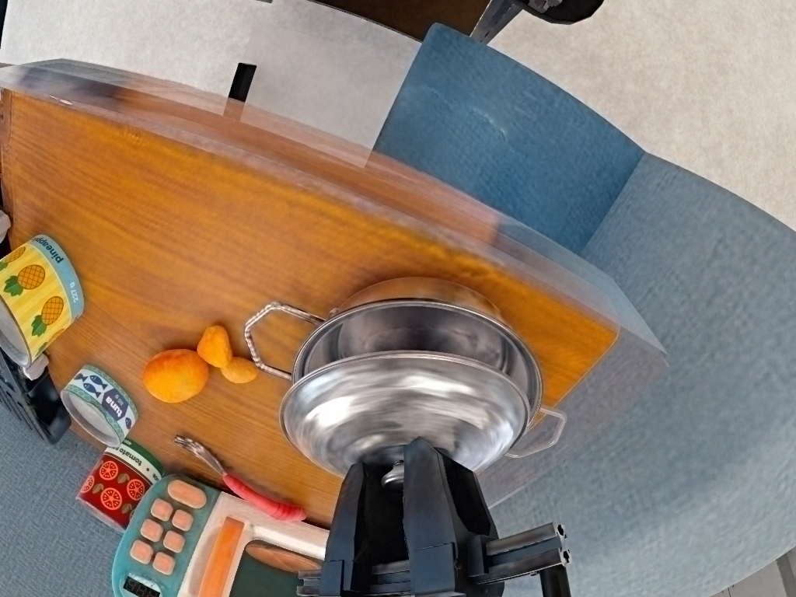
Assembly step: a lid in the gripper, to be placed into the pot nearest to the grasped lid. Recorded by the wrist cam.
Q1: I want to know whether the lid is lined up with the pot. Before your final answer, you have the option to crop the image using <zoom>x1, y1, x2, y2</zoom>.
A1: <zoom>130, 107, 620, 597</zoom>
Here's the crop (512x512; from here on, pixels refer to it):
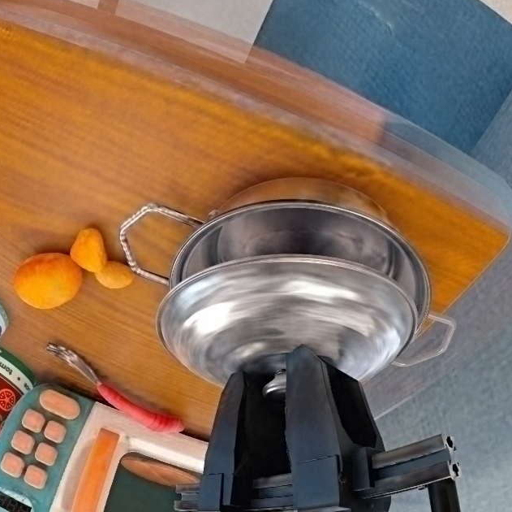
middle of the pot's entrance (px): [298, 314]
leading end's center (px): [288, 337]
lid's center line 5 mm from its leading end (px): [288, 349]
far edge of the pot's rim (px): [291, 379]
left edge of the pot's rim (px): [173, 299]
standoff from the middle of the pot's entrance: 8 mm
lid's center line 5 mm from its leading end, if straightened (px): [287, 348]
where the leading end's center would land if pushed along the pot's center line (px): [289, 321]

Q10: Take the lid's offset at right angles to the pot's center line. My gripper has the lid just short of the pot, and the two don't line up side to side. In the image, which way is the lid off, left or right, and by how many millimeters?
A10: Left, 3 mm

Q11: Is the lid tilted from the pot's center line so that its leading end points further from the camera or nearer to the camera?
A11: nearer

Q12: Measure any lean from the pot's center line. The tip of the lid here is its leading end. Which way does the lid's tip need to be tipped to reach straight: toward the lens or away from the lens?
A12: Away from the lens, by 6.4°.

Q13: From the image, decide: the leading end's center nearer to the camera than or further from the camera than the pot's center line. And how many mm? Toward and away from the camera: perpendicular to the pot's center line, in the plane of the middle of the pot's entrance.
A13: further, 4 mm

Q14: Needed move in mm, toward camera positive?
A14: 4 mm
